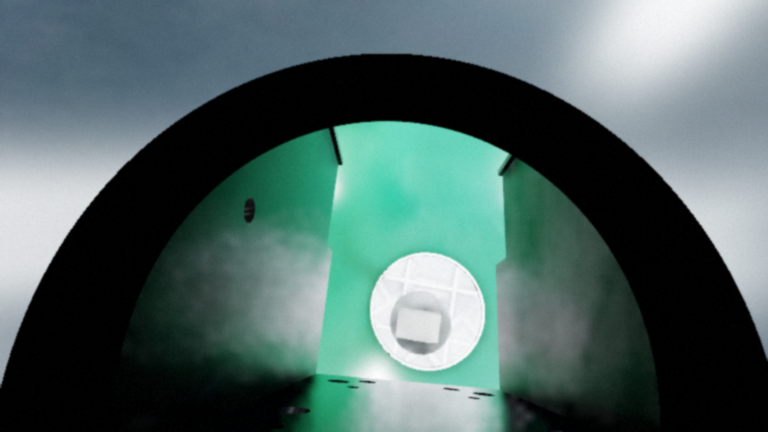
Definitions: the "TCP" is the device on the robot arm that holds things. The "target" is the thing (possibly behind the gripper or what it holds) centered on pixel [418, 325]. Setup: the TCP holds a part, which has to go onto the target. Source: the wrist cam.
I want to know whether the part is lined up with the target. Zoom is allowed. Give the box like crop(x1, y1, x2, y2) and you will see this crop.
crop(180, 102, 510, 432)
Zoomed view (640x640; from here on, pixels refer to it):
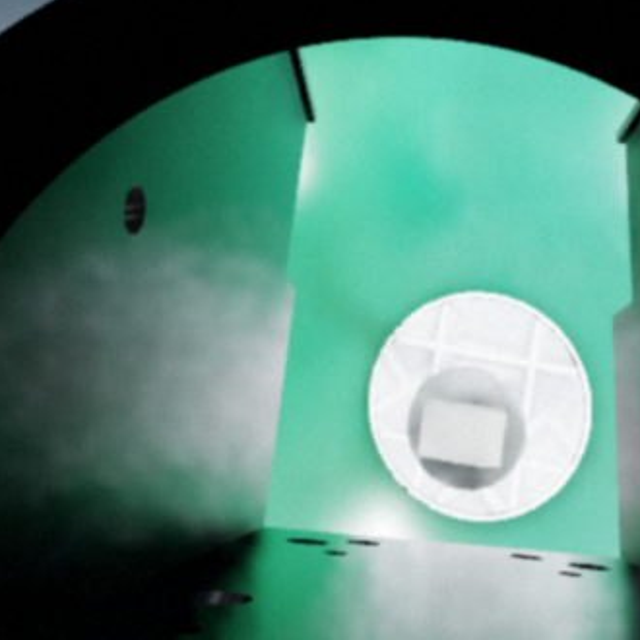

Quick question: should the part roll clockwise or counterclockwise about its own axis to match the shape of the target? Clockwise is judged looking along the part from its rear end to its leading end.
Clockwise

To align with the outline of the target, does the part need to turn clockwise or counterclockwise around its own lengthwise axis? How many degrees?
Clockwise, 6 deg

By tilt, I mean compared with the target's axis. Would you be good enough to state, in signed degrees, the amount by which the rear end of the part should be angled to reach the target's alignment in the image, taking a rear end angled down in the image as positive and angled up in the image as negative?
+8°

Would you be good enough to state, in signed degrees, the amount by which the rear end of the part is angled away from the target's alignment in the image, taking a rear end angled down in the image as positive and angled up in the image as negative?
-8°

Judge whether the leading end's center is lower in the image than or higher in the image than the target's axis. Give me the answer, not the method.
Higher

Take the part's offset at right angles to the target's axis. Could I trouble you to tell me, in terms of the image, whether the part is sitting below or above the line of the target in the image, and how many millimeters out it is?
Above, 5.1 mm

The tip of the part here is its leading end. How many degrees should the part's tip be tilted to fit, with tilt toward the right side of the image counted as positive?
6°

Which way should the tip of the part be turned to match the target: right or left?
Right
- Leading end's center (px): (446, 421)
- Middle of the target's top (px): (461, 434)
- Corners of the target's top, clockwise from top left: (424, 397), (509, 412), (501, 472), (414, 456)
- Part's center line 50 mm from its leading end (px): (478, 390)
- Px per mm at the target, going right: 4.6
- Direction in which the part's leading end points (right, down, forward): [0.01, 0.35, 0.94]
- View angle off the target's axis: 5 deg
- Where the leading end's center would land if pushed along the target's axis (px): (451, 410)
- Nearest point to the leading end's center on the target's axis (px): (459, 453)
